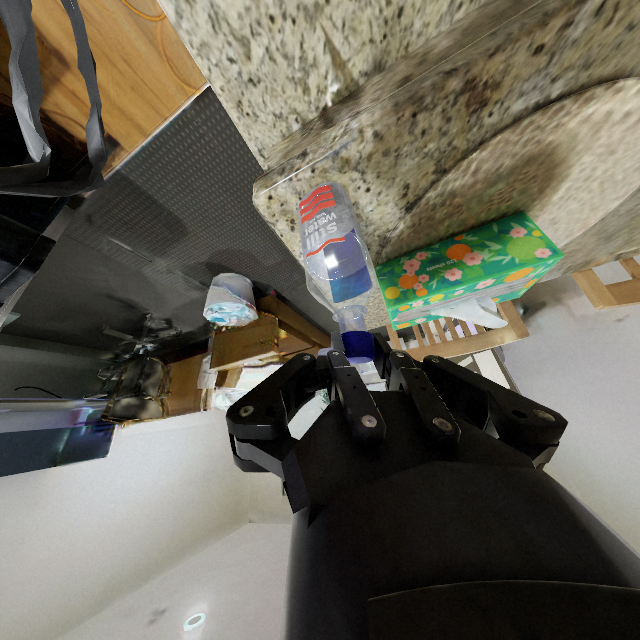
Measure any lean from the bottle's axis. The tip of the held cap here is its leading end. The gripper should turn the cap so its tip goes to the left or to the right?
So the tip goes to the left.
